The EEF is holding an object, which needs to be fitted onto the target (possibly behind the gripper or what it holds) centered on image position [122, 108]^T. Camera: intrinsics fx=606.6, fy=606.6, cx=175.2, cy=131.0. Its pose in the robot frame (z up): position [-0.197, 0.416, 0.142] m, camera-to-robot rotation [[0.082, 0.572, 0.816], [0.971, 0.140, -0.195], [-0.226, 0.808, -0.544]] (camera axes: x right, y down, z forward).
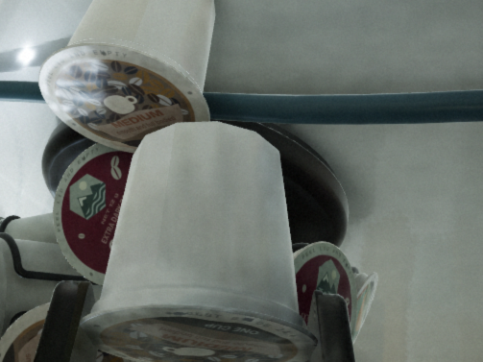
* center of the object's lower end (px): (207, 160)
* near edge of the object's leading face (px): (224, 121)
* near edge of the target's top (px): (131, 53)
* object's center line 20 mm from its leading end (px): (202, 234)
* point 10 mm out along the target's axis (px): (112, 137)
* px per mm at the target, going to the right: 3.5
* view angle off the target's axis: 57°
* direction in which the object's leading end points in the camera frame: [0.08, -0.84, 0.54]
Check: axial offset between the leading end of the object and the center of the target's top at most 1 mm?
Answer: no
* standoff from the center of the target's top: 17.4 mm
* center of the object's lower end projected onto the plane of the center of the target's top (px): (220, 105)
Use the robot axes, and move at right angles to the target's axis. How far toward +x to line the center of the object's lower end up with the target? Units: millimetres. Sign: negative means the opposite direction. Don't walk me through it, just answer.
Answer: 7.5
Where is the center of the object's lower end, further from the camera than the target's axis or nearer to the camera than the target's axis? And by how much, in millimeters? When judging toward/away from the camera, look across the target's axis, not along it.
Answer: 14.6 mm nearer
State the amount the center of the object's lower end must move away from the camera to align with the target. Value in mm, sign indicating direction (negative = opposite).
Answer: 14.6
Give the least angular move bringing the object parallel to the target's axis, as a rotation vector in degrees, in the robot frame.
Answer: [8, -2, 0]
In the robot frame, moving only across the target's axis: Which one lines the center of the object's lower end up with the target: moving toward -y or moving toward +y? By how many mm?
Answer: 28.6 mm -y
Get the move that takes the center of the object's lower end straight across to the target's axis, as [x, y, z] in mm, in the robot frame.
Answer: [7.5, -28.6, 0.0]
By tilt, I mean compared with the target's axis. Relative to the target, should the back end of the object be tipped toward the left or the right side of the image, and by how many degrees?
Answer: Toward the left side, 9 degrees
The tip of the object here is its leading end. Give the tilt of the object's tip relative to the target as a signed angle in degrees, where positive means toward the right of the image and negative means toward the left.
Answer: -9°
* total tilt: 9°
